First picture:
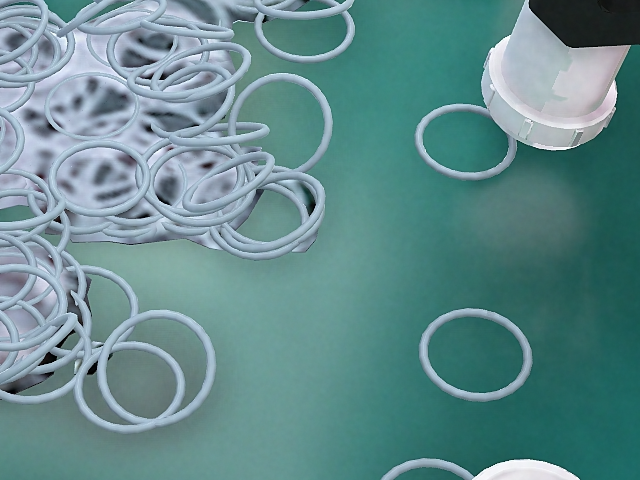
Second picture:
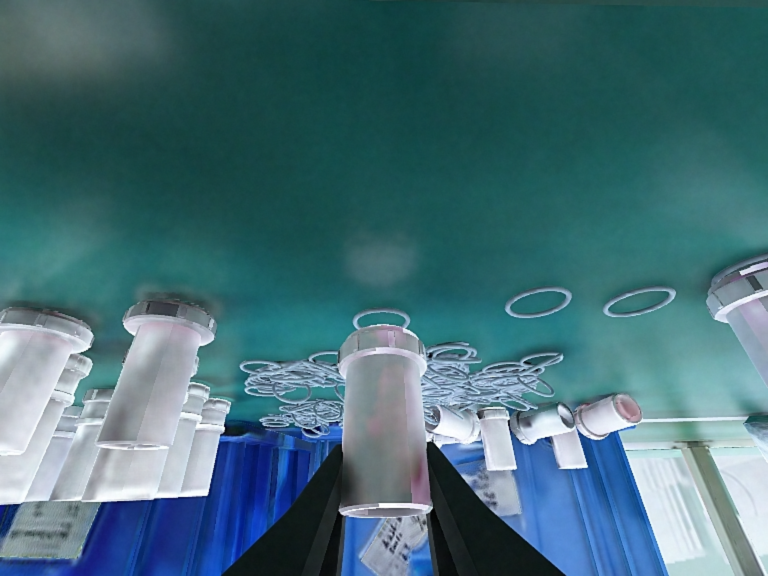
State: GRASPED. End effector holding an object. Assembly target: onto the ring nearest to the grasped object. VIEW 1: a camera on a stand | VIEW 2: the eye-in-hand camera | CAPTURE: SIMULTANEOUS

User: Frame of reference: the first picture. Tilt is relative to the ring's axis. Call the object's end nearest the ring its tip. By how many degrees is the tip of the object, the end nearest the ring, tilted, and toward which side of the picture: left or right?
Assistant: 9° to the left
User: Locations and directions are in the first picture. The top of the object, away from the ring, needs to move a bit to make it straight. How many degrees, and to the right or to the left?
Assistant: 9° to the left
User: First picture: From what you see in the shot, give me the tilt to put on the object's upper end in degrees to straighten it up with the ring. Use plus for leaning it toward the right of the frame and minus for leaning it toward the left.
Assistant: -9°
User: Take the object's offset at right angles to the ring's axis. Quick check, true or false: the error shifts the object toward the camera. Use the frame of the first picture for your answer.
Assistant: True
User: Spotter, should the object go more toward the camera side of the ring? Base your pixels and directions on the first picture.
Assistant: No
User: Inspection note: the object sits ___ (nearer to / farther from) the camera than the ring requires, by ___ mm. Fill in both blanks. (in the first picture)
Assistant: Nearer to, 1 mm
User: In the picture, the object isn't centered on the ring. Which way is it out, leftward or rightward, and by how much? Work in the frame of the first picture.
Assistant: Rightward, 15 mm
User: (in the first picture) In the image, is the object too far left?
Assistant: No
